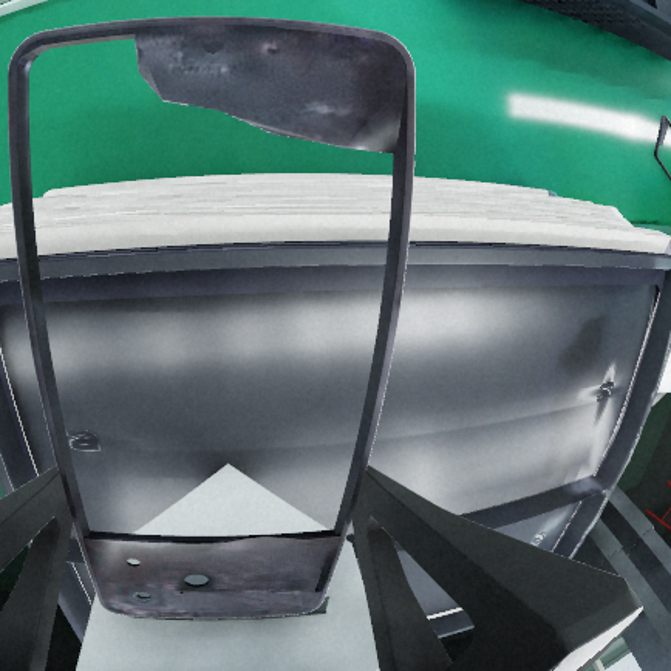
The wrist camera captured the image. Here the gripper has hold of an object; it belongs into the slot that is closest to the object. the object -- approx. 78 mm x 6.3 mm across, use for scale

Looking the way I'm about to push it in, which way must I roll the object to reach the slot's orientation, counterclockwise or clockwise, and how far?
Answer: Clockwise, 2°.

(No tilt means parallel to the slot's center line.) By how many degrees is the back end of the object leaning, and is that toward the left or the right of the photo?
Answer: 3°, toward the right.

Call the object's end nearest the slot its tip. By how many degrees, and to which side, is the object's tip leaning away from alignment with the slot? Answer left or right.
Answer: 3 degrees, left

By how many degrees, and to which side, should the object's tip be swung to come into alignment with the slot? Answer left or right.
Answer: 3 degrees, right

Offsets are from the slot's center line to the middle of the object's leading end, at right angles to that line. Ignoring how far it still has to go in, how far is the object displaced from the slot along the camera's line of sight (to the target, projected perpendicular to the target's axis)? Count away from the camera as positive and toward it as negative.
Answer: -6.4 mm

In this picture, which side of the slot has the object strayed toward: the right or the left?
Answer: It has strayed toward the left.

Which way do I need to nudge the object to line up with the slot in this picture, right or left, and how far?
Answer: Right, 6.7 mm

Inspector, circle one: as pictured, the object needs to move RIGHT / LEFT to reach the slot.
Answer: Right
